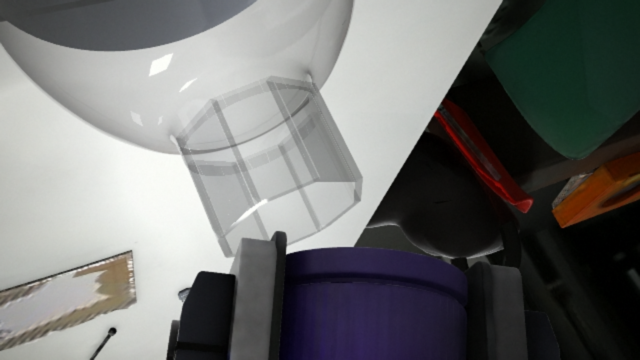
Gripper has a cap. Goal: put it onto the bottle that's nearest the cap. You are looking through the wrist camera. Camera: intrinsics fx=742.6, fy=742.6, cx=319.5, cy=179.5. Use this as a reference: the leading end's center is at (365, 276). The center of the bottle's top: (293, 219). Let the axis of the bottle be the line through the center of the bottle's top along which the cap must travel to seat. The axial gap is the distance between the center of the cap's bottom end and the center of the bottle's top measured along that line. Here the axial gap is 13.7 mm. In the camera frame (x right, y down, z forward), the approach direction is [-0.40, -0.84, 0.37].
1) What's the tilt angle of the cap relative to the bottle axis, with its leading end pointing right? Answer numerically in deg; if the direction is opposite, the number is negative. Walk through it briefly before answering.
Leading end at (365, 276)
10 mm back along its center line: (362, 340)
If it were straight, that would be at (393, 334)
The difference has a component of 30.0 px left
At about 6.53 px/mm, that's 30.0 / 6.53 = 4.6 mm
Its rear end leans asin(4.6 / 10) = 27° that way, so its leading end points right
So: 27
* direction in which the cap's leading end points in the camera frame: [0.06, -0.92, 0.38]
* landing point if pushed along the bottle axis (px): (329, 203)
